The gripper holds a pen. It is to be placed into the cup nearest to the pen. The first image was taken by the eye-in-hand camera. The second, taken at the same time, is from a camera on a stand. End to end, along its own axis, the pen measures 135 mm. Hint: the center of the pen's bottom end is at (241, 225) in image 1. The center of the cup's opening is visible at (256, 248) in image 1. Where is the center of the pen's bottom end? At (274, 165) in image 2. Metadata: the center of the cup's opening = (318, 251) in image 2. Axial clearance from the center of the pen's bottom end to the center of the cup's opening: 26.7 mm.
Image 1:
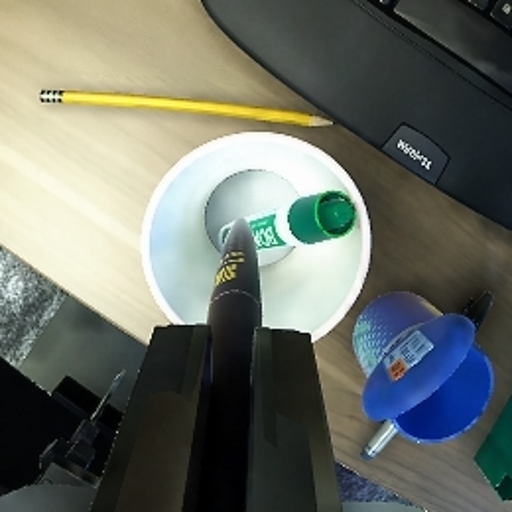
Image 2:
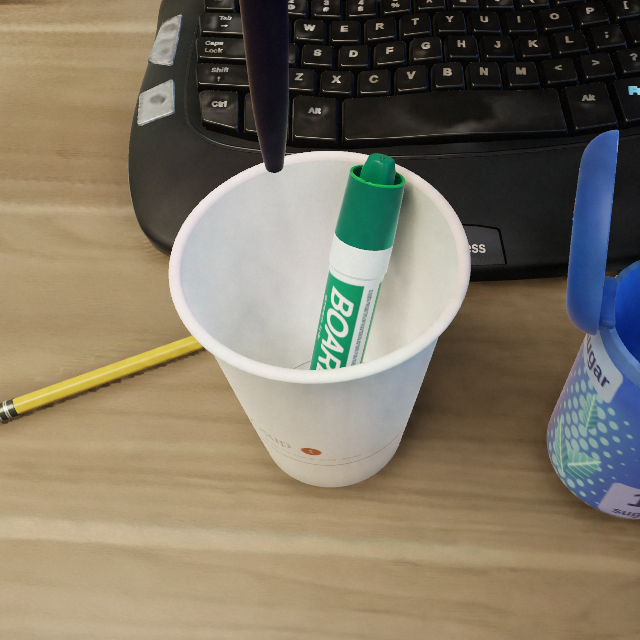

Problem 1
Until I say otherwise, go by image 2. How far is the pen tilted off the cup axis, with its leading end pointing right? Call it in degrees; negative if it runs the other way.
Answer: -3
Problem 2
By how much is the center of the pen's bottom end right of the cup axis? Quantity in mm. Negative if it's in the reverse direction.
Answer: -10
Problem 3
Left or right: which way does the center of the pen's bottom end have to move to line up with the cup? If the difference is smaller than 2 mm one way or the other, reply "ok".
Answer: Right
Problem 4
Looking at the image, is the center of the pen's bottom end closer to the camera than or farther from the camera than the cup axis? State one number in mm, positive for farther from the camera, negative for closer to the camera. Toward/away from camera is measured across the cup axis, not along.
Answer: 9
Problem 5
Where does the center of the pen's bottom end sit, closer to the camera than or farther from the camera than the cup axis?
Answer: Farther
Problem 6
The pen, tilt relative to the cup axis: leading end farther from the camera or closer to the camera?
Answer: Farther
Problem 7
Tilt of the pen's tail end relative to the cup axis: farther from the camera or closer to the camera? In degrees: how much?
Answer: Closer, 7 degrees
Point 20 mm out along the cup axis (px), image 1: (257, 258)
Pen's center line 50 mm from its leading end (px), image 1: (237, 279)
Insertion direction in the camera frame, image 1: [0.09, -0.19, 0.98]
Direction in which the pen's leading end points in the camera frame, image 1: [0.08, -0.31, 0.95]
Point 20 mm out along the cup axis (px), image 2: (314, 202)
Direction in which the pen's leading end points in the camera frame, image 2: [-0.01, 0.50, 0.87]
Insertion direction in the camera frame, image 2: [0.05, 0.59, 0.81]
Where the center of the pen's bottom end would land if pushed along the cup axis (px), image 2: (283, 233)
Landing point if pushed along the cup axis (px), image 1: (242, 216)
